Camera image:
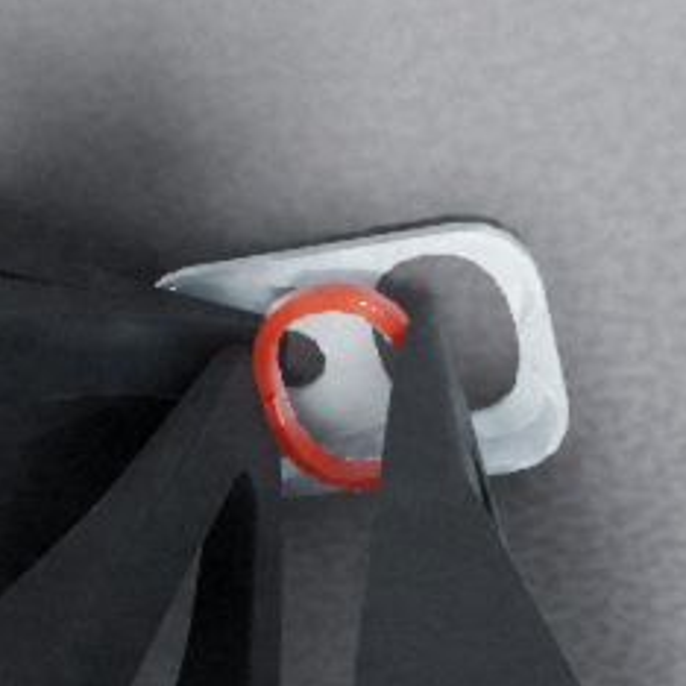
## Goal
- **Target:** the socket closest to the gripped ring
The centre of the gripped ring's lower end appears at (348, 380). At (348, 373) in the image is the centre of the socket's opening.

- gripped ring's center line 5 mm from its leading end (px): (342, 402)
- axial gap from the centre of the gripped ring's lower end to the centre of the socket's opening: 5 mm
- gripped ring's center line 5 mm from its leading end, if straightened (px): (344, 403)
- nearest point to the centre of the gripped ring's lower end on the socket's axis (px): (345, 394)
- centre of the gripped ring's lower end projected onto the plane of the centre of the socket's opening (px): (351, 359)

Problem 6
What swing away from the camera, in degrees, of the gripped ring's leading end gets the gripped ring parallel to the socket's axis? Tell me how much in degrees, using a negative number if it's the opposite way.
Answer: -1

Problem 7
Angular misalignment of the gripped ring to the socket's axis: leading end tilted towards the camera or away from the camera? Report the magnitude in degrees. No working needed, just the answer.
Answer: 1° away

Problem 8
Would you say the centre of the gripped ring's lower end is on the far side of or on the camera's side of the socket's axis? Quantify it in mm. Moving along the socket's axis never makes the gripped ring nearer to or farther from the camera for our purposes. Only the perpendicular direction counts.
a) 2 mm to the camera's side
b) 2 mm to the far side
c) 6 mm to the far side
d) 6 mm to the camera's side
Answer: a

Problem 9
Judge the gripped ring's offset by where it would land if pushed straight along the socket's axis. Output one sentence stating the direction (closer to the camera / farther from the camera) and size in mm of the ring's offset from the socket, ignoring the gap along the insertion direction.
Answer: The ring is 2 mm closer to the camera.
